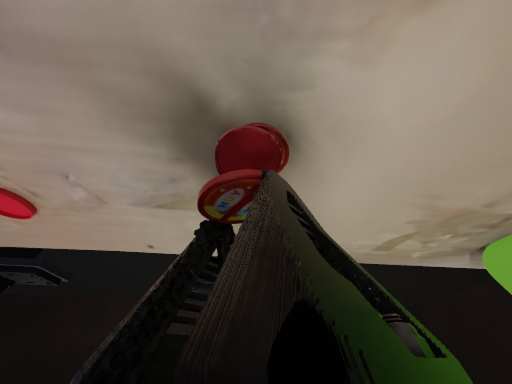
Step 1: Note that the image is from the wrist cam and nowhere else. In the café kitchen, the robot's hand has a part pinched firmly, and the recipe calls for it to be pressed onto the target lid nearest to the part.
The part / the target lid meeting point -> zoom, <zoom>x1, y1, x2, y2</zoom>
<zoom>170, 80, 320, 230</zoom>
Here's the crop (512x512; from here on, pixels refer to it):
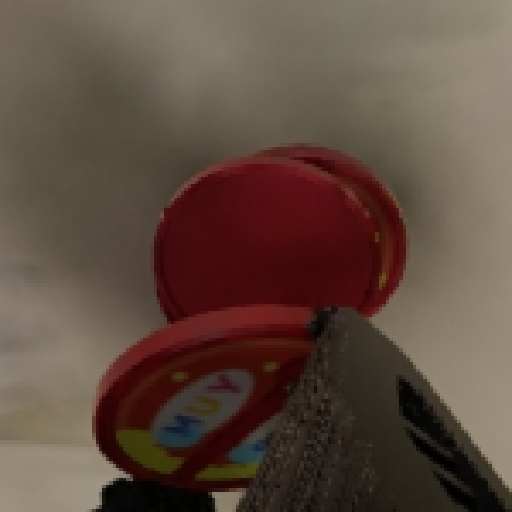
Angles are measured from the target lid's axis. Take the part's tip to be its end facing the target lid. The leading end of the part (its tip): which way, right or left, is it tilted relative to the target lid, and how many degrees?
Left, 13°
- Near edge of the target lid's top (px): [278, 163]
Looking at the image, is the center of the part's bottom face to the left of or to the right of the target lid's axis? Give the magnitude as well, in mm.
Left, 2.0 mm
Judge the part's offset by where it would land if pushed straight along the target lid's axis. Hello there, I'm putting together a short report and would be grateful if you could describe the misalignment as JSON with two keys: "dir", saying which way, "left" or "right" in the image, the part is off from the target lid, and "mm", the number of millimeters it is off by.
{"dir": "left", "mm": 2.0}
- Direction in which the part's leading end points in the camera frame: [-0.20, -0.80, 0.57]
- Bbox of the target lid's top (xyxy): [153, 162, 381, 360]
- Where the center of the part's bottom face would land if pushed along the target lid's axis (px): [257, 283]
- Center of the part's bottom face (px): [244, 405]
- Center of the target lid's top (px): [267, 275]
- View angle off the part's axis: 57°
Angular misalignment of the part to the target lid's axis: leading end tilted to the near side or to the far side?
Near side
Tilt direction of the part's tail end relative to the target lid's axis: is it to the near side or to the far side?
Far side
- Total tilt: 16°
